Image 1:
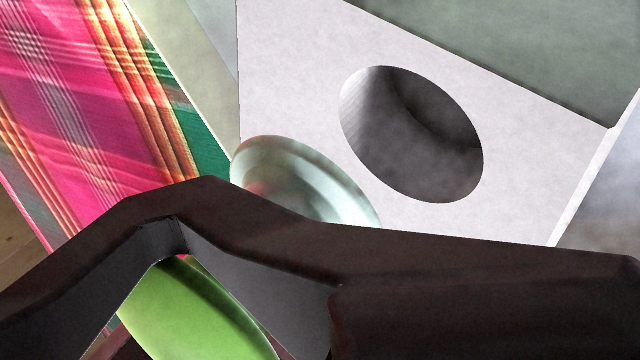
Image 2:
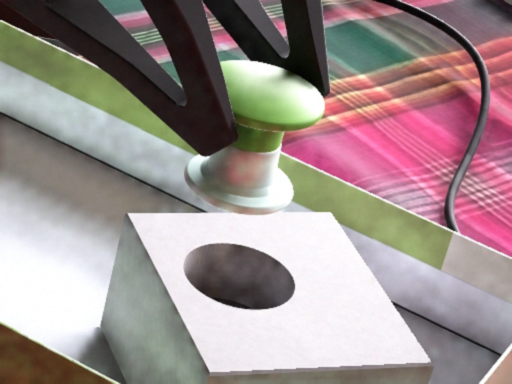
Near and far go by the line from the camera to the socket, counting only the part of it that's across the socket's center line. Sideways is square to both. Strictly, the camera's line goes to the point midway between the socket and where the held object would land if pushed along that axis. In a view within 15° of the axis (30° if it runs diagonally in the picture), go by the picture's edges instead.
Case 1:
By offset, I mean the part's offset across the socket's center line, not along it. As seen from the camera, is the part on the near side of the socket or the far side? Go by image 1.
near

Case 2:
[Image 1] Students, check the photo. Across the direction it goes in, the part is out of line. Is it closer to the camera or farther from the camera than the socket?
Closer
